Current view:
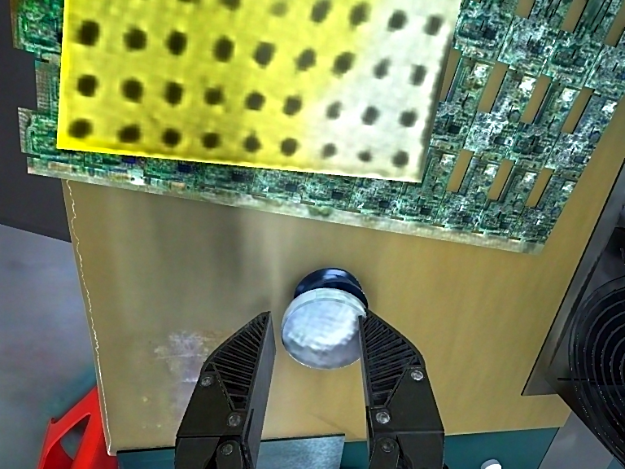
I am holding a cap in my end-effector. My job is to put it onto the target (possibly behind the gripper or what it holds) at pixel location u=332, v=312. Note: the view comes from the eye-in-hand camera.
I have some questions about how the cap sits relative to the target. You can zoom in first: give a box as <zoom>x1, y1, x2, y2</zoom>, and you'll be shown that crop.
<zoom>220, 210, 390, 380</zoom>
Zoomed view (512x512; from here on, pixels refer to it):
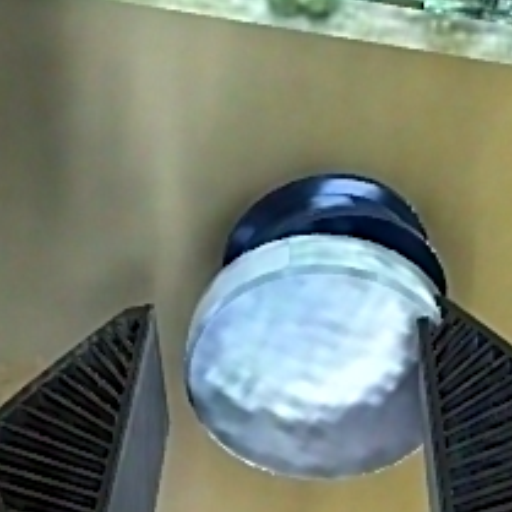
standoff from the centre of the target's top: 0.9 cm
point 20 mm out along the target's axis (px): (362, 383)
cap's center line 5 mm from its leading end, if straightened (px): (326, 363)
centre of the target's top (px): (339, 309)
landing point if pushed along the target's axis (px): (312, 312)
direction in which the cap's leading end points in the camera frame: [0.02, -0.44, 0.90]
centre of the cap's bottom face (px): (321, 345)
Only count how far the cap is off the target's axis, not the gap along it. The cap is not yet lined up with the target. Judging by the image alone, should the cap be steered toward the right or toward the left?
Toward the right
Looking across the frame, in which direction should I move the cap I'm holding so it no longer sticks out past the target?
To the right.
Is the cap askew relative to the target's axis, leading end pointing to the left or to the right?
right
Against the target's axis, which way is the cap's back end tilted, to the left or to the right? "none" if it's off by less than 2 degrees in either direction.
left
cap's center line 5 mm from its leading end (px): (321, 364)
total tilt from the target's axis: 9 degrees
